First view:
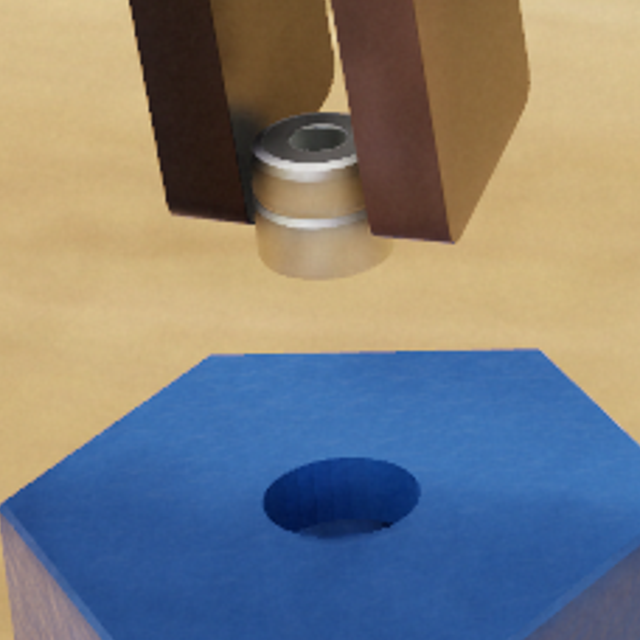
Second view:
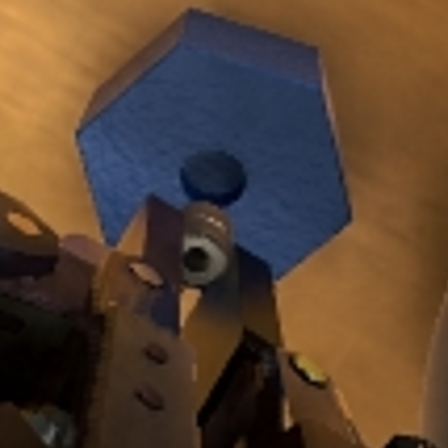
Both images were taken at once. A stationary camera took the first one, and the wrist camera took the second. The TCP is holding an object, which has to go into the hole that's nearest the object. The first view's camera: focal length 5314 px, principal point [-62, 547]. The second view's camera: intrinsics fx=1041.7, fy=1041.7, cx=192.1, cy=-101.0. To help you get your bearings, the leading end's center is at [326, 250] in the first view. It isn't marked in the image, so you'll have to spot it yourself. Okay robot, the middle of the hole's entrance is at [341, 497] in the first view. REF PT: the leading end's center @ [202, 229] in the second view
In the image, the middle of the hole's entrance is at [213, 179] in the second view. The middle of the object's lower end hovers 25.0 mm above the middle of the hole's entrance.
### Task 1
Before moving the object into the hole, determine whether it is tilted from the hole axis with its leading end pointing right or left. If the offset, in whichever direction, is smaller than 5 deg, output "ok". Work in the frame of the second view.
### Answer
ok
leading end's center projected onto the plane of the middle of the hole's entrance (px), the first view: [350, 516]
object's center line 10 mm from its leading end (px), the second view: [196, 260]
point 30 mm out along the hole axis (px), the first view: [311, 177]
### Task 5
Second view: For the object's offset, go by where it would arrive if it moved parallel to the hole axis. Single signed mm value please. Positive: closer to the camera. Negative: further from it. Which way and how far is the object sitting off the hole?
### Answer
3.3
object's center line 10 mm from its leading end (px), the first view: [318, 139]
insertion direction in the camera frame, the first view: [0.12, 0.86, 0.50]
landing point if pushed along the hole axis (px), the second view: [212, 163]
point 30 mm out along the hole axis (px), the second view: [201, 261]
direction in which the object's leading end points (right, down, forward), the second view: [0.10, -0.22, 0.97]
